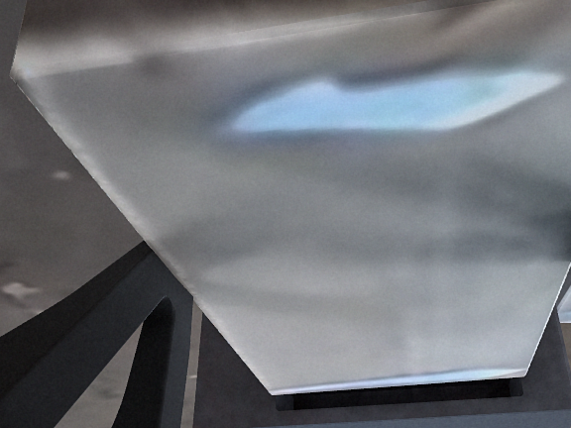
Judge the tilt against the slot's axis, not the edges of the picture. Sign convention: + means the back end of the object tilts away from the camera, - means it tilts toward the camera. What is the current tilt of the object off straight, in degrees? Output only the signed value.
-5
